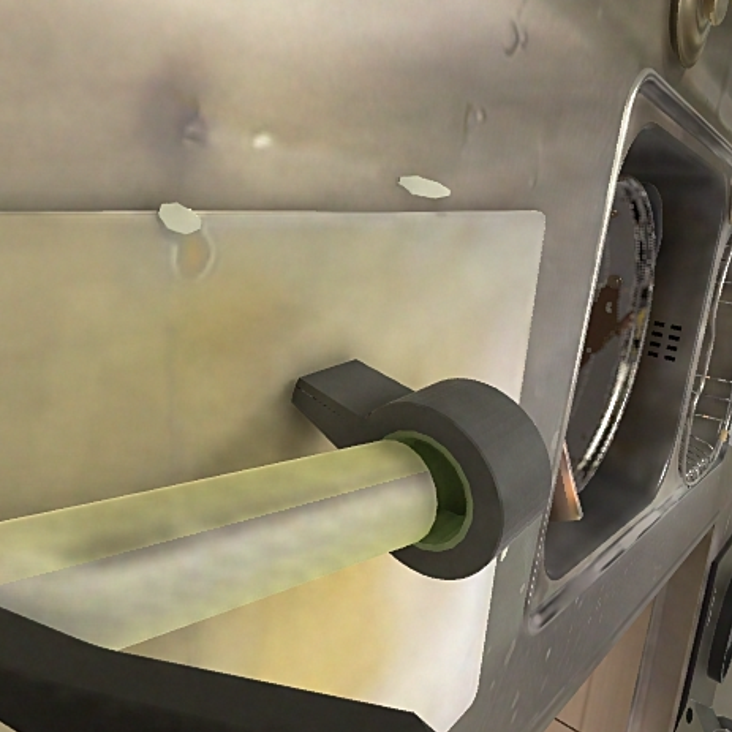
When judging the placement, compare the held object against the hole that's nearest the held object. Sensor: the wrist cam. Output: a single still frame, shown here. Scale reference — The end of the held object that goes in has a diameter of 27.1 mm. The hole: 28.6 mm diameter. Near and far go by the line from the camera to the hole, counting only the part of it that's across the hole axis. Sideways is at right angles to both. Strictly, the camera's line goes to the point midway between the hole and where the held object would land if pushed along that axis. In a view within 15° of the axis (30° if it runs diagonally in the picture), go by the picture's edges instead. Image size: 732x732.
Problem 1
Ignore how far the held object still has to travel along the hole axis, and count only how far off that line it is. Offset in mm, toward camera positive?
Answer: -4 mm
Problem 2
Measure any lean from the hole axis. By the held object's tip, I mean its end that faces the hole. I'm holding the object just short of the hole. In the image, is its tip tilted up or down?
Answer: Down
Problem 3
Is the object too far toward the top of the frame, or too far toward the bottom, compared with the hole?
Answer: Too far toward the top
